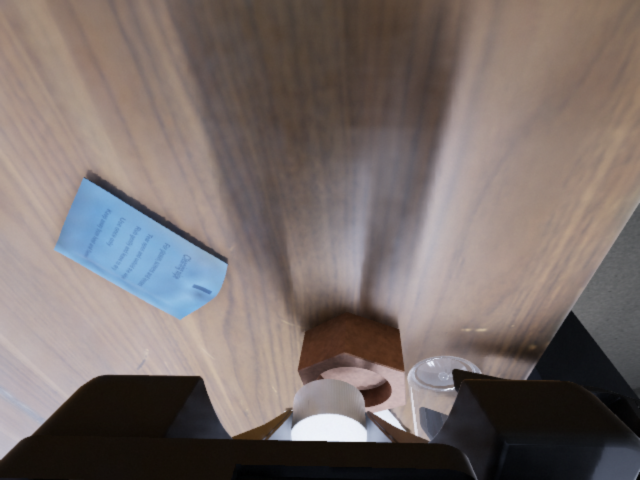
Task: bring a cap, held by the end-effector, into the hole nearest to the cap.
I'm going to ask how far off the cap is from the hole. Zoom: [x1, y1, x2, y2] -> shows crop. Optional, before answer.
[230, 290, 420, 480]
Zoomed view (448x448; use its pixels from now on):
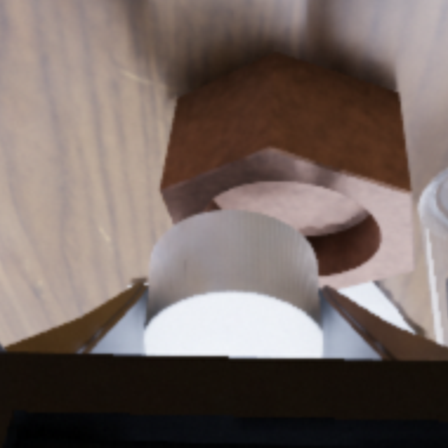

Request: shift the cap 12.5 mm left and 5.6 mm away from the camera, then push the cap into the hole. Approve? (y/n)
No. That move goes the wrong way. Tilt the cap's tail end 6° left and 10° away from the camera, pivoting on its leading end. Shift the cap 12.5 mm right and 5.6 mm away from the camera. Then push it straight in.
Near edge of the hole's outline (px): (295, 182)
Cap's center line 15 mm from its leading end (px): (233, 337)
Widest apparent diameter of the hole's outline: 180 px
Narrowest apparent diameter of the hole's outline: 94 px
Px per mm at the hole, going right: 4.2
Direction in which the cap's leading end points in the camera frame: [0.03, -0.43, 0.90]
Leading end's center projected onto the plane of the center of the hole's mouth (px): (238, 214)
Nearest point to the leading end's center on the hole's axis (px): (288, 286)
